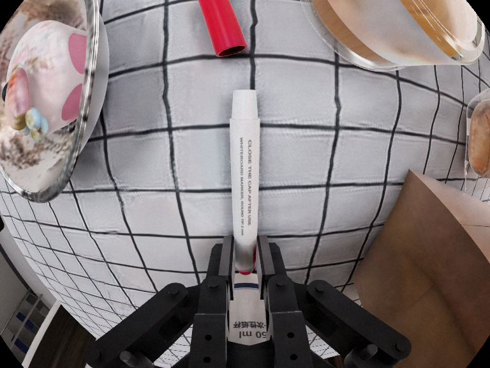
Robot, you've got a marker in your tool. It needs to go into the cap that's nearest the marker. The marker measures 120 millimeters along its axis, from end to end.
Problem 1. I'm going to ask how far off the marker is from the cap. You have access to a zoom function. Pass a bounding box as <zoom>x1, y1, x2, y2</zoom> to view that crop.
<zoom>180, 20, 360, 200</zoom>
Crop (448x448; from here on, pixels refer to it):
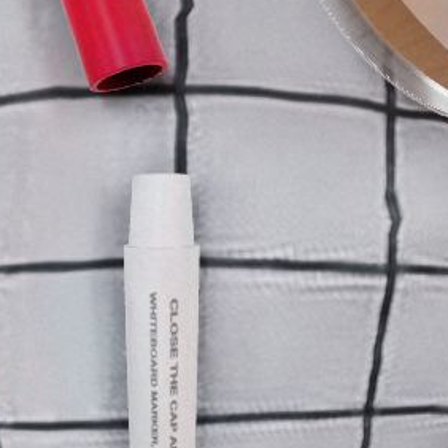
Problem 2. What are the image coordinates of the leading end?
x=161, y=174
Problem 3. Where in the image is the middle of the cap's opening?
x=129, y=77
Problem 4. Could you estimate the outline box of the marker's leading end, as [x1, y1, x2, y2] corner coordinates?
[132, 173, 190, 176]
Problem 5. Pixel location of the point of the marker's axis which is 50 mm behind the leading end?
x=162, y=410
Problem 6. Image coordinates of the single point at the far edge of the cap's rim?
x=131, y=84
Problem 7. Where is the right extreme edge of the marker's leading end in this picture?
x=190, y=174
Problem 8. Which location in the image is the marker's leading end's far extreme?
x=161, y=176
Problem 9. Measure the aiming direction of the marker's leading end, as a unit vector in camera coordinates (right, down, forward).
[0.00, -0.91, -0.41]
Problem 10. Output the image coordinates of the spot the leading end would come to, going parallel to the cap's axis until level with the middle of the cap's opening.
x=128, y=77
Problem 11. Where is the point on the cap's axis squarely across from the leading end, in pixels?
x=161, y=174
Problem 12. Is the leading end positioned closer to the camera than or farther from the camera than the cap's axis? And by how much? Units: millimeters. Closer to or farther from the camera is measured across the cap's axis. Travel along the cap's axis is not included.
Closer, 0.3 mm
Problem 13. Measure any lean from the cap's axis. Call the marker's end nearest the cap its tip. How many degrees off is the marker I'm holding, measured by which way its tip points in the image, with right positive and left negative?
17°
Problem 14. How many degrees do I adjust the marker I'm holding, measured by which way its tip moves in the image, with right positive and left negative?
-17°
